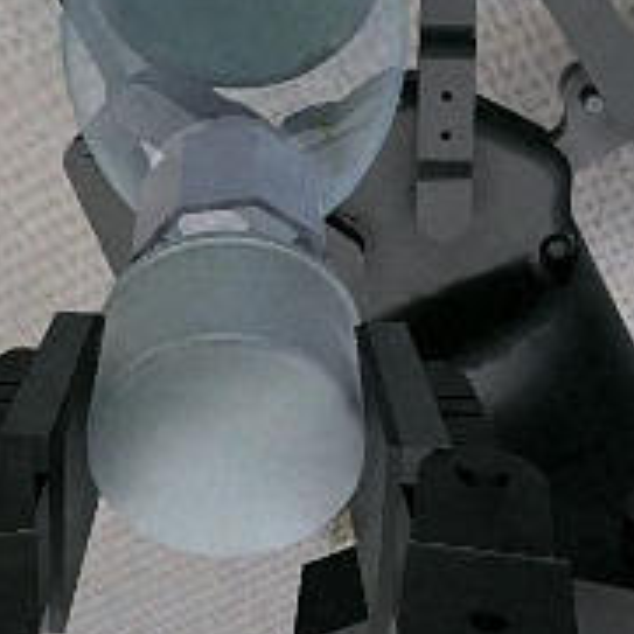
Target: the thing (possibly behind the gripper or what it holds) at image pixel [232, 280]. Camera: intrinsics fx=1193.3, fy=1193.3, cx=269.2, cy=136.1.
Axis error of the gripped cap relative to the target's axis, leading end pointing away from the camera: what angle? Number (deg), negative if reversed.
5.8

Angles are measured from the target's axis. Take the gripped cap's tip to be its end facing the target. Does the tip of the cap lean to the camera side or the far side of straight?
It leans to the far side, by 5.8°.

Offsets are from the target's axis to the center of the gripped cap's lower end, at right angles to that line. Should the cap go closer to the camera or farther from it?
Closer

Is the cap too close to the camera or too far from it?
Too far

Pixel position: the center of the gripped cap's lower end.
(230, 342)

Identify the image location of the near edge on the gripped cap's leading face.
(232, 227)

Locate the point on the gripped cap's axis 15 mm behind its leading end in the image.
(227, 418)

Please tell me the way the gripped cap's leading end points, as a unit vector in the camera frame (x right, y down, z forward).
[-0.01, -0.44, 0.90]

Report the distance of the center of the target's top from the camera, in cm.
15.9 cm

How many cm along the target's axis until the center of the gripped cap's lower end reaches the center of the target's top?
0.7 cm

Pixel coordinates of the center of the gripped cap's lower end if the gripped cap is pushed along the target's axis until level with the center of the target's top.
(230, 306)

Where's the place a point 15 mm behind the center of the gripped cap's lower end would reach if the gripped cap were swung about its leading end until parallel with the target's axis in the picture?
(228, 427)

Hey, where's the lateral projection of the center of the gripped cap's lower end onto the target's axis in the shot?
(231, 315)
